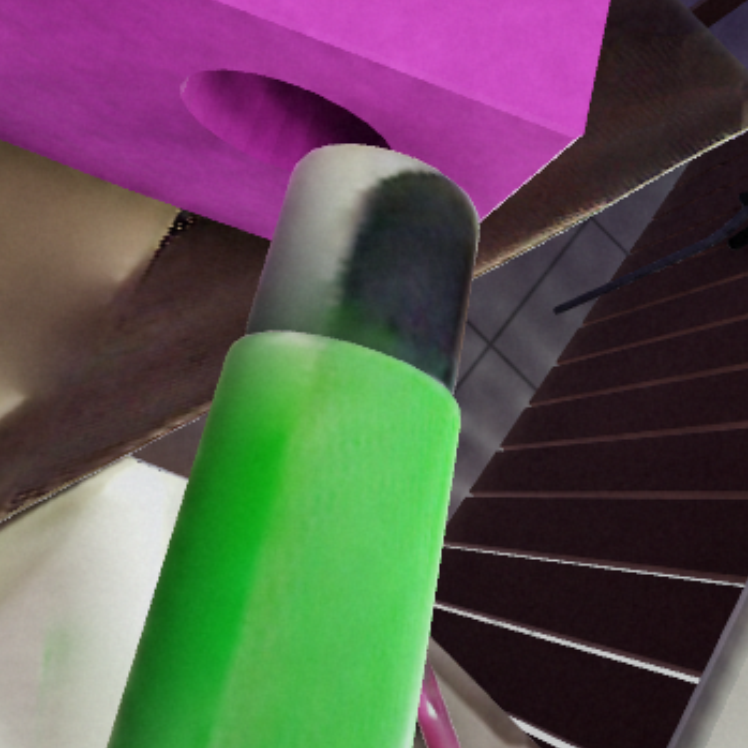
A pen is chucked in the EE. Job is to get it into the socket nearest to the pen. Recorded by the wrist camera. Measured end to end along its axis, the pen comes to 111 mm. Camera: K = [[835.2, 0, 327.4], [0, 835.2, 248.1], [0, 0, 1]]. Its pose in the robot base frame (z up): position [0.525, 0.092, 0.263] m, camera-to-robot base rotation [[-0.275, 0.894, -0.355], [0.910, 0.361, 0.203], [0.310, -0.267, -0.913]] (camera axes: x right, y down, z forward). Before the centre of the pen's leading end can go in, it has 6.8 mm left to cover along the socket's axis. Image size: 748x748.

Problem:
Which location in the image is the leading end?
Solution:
(389, 186)

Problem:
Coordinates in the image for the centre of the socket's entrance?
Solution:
(289, 131)

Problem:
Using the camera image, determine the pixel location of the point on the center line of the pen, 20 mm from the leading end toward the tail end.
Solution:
(347, 376)

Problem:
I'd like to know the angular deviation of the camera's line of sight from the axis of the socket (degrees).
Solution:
62°

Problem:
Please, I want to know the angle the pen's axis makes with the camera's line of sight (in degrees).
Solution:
56°

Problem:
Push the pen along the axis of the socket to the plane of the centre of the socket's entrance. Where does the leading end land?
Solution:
(406, 127)

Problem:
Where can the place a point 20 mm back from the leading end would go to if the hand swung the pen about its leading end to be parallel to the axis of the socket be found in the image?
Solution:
(333, 383)

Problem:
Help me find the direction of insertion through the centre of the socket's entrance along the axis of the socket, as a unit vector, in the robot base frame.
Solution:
[-1.00, 0.00, 0.00]

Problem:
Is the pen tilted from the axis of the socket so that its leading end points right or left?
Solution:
Left

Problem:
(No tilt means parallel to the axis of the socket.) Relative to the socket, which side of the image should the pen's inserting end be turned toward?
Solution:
Right

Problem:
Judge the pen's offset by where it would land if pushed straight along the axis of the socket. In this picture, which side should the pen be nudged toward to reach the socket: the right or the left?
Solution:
It should be nudged toward the left.

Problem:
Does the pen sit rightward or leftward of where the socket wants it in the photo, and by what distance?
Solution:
Rightward, 11.5 mm

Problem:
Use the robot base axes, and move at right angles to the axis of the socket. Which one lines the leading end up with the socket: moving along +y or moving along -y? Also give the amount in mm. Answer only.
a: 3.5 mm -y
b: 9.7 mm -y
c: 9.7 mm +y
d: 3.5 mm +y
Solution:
b

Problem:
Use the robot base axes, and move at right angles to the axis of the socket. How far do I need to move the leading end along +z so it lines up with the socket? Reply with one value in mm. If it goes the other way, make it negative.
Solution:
-10.6

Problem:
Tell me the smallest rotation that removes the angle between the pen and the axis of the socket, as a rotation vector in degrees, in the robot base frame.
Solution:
[0, 9, 0]

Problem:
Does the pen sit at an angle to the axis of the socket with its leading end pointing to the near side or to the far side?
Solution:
Far side

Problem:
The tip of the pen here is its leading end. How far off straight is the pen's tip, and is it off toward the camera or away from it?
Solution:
9°, away from the camera

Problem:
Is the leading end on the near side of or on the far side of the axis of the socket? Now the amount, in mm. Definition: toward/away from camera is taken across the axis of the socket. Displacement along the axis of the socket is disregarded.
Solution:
Near side, 8.5 mm

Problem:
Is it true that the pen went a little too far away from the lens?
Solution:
No
